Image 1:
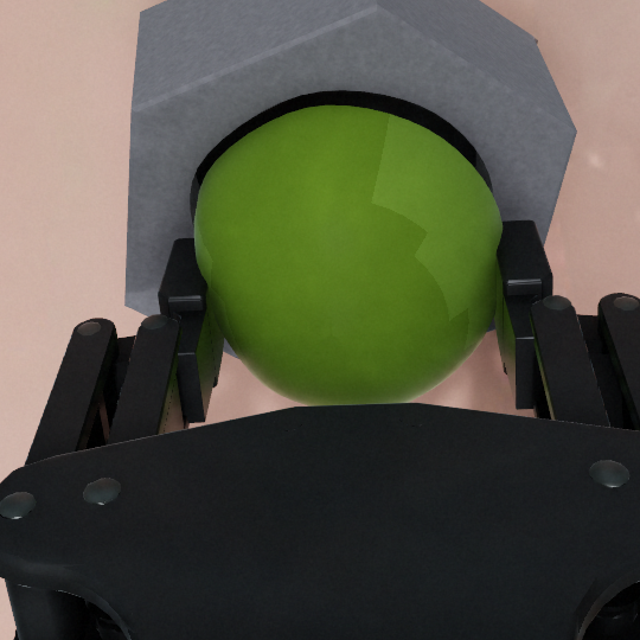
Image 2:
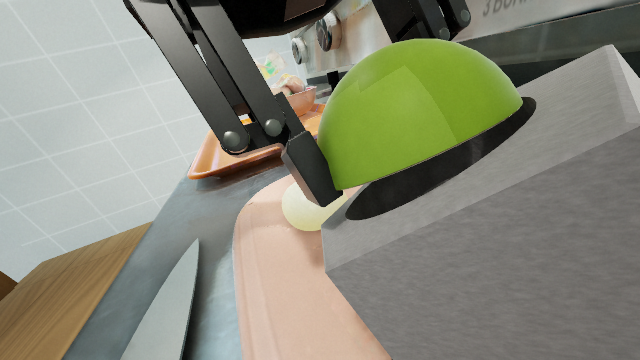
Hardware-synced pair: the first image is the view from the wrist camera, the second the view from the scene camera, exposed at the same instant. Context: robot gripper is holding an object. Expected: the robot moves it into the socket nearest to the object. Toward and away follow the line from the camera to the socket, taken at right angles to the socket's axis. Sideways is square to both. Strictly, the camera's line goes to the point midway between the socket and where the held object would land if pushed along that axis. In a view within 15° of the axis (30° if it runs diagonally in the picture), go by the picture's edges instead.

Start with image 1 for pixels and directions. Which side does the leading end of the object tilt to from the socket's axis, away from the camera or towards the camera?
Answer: away
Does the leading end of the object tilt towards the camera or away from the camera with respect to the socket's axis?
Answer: away
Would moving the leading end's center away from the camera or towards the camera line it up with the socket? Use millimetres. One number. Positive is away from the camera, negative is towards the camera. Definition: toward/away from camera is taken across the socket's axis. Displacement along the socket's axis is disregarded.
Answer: 0
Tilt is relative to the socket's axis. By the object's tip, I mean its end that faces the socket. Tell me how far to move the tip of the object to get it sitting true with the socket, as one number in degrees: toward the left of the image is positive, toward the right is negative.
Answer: 8°
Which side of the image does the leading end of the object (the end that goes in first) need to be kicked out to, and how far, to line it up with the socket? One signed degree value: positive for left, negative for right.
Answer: 8°
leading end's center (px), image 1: [348, 246]
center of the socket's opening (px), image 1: [342, 224]
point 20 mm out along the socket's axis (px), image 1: [354, 300]
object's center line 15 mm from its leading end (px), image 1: [343, 297]
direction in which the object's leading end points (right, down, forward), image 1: [0.11, -0.47, 0.88]
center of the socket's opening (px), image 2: [417, 164]
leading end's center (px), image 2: [403, 150]
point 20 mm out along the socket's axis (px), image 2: [377, 113]
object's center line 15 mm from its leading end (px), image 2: [382, 106]
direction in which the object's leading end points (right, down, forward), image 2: [0.47, 0.88, 0.08]
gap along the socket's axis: 6 mm
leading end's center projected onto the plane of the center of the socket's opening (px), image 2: [415, 165]
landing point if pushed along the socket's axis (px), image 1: [345, 225]
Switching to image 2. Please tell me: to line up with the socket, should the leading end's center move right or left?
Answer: right
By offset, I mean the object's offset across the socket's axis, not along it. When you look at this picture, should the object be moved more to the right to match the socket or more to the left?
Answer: right
